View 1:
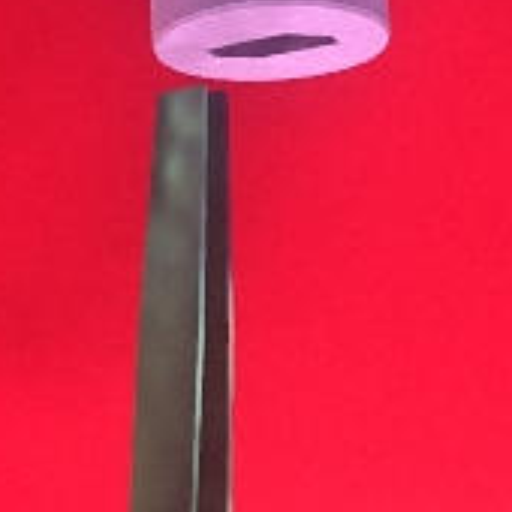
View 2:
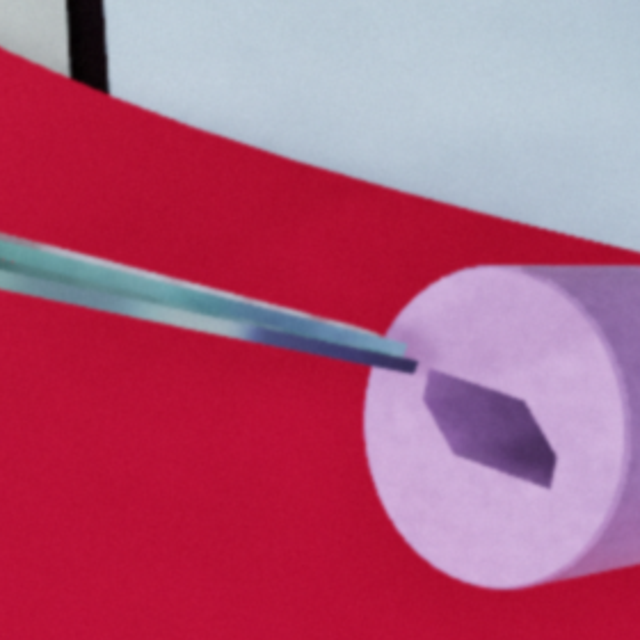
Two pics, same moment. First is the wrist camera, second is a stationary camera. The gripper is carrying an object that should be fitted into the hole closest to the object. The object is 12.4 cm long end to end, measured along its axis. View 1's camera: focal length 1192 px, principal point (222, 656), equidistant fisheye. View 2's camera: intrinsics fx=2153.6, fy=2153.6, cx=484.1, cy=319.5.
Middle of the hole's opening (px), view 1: (272, 46)
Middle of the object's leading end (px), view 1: (192, 90)
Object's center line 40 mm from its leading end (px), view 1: (180, 496)
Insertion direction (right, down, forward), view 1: [-0.06, -0.98, -0.17]
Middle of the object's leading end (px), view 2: (386, 350)
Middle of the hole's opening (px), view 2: (488, 427)
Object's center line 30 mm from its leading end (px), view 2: (92, 280)
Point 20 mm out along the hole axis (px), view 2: (305, 445)
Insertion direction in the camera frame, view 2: [0.58, -0.02, 0.81]
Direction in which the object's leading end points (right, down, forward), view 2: [0.54, 0.15, 0.83]
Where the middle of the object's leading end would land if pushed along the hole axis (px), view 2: (423, 348)
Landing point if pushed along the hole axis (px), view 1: (190, 49)
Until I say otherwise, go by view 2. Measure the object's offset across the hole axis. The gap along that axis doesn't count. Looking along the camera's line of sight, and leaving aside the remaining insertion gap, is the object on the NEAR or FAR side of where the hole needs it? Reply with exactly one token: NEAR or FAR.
FAR
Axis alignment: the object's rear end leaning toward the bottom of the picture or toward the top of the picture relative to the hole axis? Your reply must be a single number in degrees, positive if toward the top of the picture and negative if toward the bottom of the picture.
9
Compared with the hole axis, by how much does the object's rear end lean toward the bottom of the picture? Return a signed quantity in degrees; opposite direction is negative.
-9
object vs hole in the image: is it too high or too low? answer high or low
high
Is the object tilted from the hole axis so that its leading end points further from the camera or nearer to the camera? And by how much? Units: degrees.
Further, 3 deg
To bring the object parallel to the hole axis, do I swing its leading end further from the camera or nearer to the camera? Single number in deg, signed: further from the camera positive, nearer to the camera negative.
-3
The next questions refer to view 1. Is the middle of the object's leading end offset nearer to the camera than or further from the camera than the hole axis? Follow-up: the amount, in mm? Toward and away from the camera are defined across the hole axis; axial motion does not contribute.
Nearer, 0.6 mm
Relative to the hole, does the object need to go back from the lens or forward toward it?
Back from the lens, 0.6 mm.
